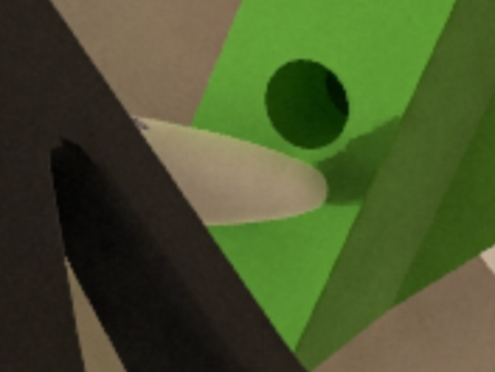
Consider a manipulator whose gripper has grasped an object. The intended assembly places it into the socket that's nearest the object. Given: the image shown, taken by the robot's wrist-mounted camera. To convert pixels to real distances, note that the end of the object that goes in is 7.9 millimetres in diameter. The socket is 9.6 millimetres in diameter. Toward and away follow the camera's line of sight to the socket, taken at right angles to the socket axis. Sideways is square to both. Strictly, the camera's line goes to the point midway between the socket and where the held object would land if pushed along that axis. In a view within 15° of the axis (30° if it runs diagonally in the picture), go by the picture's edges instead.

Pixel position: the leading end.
[309, 188]
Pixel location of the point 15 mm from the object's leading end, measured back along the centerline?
[241, 182]
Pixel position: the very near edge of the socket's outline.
[343, 86]
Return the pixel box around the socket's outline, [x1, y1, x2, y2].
[265, 59, 348, 149]
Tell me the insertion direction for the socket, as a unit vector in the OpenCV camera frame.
[0.58, -0.05, 0.81]
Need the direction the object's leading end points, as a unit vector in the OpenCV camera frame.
[0.60, 0.21, 0.77]
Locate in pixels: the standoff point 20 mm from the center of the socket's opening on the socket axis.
[217, 138]
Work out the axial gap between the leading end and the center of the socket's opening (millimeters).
1.5
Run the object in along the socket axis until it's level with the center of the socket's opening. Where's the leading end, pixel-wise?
[315, 185]
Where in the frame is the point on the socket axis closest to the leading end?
[300, 106]
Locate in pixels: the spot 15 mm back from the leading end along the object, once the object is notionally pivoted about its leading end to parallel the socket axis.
[244, 222]
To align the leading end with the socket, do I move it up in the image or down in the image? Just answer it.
up
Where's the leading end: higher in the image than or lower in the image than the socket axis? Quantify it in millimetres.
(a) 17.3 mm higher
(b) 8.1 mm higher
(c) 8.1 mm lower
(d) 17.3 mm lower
c
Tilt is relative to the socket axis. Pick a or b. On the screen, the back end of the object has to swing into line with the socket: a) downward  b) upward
a
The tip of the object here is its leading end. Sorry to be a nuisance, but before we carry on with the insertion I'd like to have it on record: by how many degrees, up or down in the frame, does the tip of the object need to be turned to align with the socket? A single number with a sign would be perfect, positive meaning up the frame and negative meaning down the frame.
+14°
